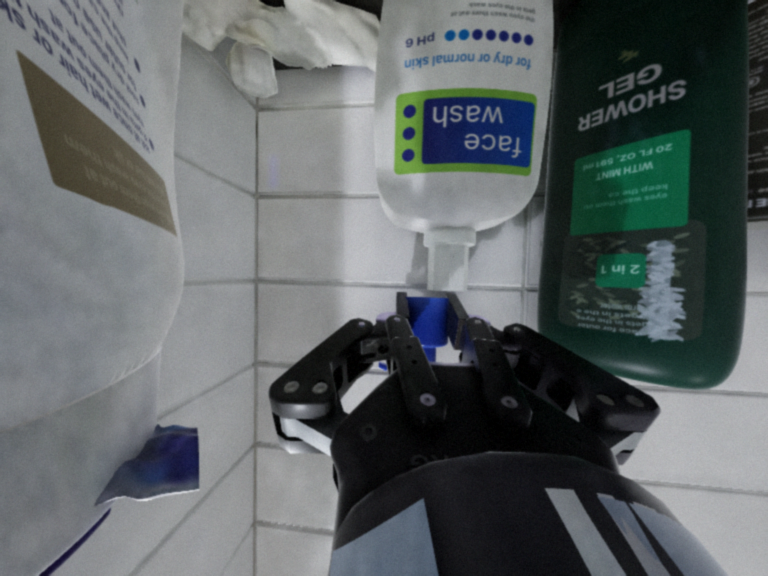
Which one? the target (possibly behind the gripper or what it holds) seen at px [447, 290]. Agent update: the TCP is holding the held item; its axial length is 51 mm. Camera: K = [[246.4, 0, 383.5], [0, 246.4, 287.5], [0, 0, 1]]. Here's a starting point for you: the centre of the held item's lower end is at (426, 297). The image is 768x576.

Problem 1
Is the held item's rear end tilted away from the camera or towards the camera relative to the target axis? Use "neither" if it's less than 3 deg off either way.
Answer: towards
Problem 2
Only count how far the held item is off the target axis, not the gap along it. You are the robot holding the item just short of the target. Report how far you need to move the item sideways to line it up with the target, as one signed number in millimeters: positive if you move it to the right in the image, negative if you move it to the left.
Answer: +13.2 mm
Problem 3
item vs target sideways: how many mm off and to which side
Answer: 13.2 mm, left
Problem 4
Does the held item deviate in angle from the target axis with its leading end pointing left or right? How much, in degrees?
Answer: 1 deg left
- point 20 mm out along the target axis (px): (445, 320)
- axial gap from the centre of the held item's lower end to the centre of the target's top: 5.4 mm
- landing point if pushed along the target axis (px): (426, 289)
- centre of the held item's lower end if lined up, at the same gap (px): (446, 298)
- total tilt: 5 deg
